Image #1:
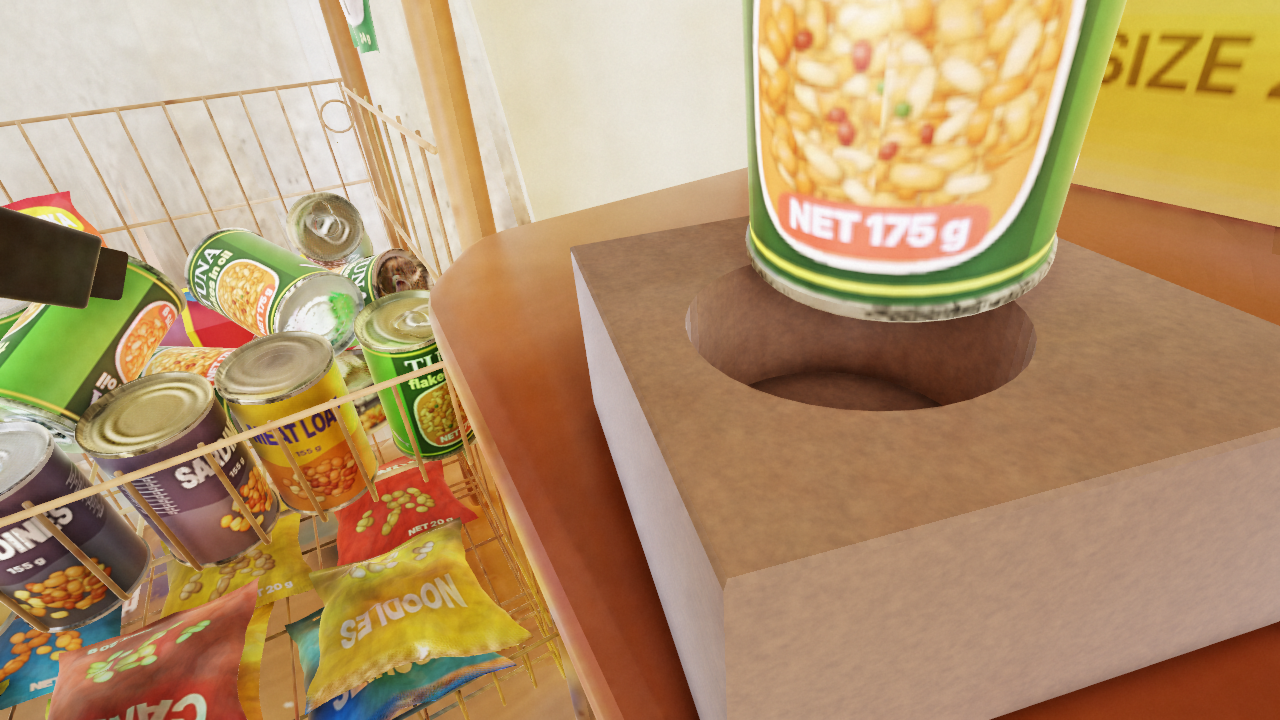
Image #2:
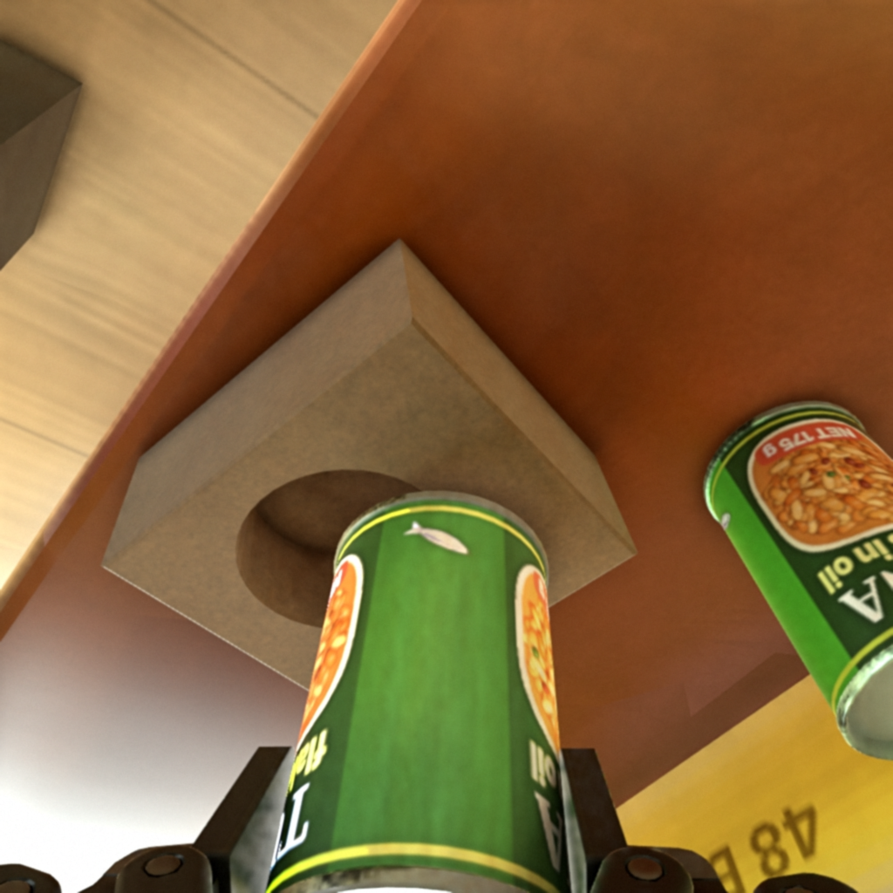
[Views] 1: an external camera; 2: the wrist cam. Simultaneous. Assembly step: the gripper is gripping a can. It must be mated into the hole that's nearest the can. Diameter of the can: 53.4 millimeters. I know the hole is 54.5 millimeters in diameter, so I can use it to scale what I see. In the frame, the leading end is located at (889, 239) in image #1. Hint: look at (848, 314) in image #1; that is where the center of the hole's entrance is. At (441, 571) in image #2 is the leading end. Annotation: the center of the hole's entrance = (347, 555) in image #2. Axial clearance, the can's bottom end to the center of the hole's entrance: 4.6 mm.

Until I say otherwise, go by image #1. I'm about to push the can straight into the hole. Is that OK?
Not yet. Tilt the can's back end 8.6° away from the camera, pivoting on its leading end. Shift the can 5.4 mm left and 23.0 mm toward the camera. Then guide it straight in.
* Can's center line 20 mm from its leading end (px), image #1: (901, 135)
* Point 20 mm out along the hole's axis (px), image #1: (859, 196)
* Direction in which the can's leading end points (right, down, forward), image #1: [0.15, 0.76, 0.63]
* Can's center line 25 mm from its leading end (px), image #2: (436, 650)
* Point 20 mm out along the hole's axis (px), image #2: (347, 616)
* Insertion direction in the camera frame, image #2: [-0.11, -0.58, 0.81]
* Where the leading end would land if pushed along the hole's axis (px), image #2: (439, 558)
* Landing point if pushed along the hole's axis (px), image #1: (886, 262)
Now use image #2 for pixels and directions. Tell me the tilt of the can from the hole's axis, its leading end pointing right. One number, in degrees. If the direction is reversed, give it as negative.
+8.6
